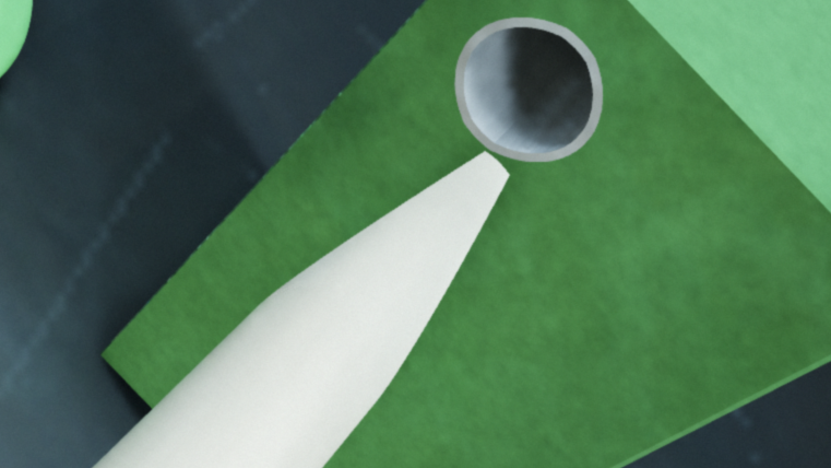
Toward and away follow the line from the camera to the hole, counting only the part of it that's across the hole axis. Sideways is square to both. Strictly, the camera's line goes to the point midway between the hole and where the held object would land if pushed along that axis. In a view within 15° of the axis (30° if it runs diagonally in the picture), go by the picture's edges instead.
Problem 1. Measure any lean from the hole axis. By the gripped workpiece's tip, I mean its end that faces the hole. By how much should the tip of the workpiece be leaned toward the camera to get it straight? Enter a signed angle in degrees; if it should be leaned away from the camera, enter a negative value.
6°
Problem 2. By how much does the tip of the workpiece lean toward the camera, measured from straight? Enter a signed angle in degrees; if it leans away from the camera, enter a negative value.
-6°
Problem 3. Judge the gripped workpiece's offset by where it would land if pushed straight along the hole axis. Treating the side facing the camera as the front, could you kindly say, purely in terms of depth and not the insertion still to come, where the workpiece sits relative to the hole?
Behind it
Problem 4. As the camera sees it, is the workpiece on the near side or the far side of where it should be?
the far side
